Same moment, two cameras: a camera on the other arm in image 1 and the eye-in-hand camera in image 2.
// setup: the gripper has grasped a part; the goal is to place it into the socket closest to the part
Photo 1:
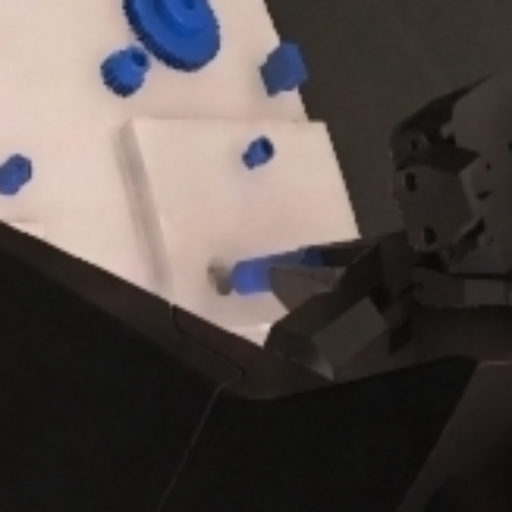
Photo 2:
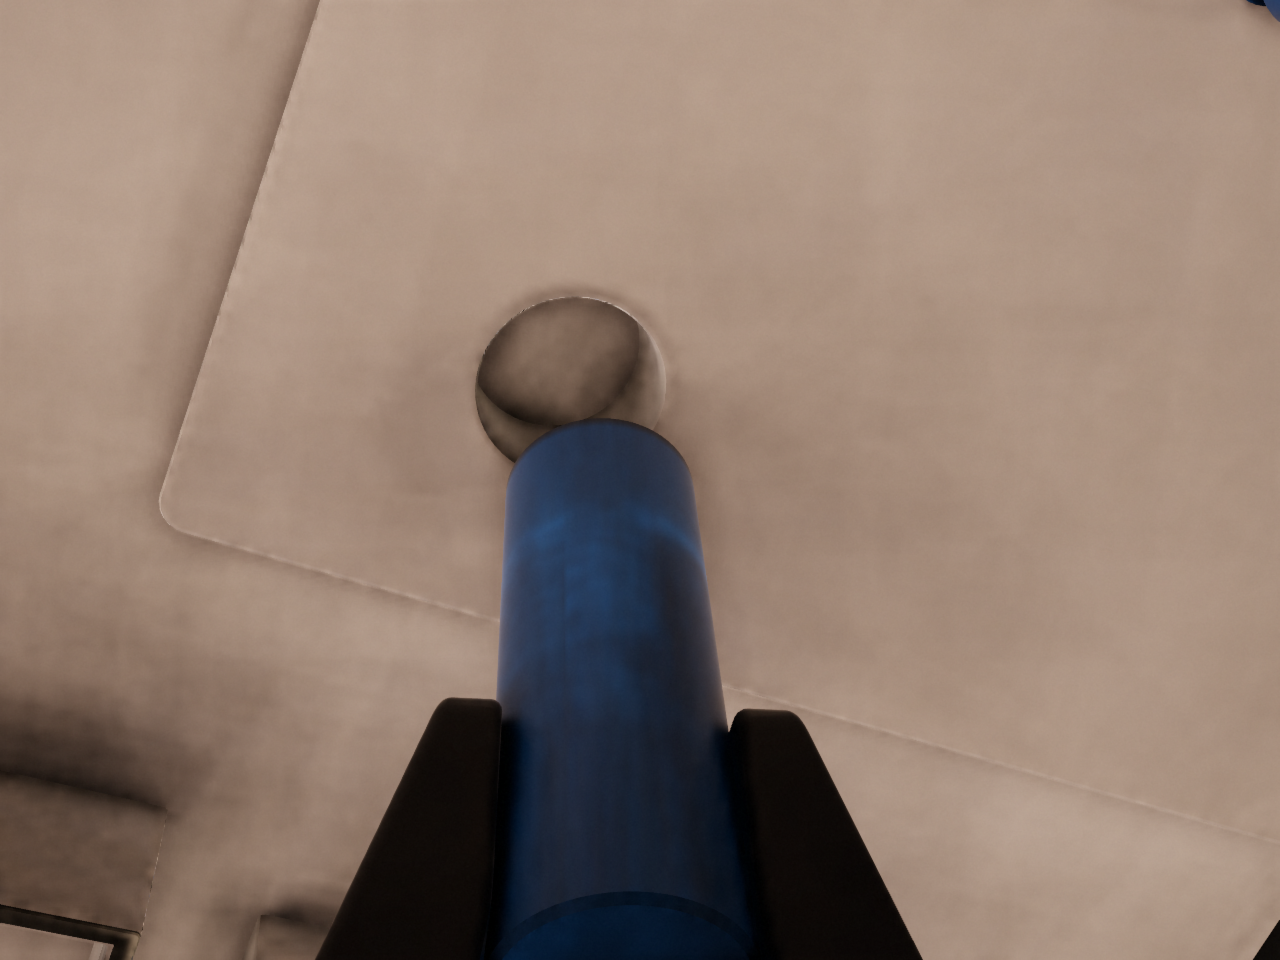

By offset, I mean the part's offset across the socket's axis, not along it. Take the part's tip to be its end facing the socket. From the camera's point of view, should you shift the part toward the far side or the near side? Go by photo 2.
The near side
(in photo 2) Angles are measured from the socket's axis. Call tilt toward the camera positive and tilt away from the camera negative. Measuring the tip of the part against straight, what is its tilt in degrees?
+9°
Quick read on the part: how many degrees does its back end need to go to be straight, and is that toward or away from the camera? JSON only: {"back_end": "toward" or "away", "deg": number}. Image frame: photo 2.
{"back_end": "toward", "deg": 9}
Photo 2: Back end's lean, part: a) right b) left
b
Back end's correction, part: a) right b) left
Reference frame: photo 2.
a
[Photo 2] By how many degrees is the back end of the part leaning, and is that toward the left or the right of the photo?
10°, toward the left.
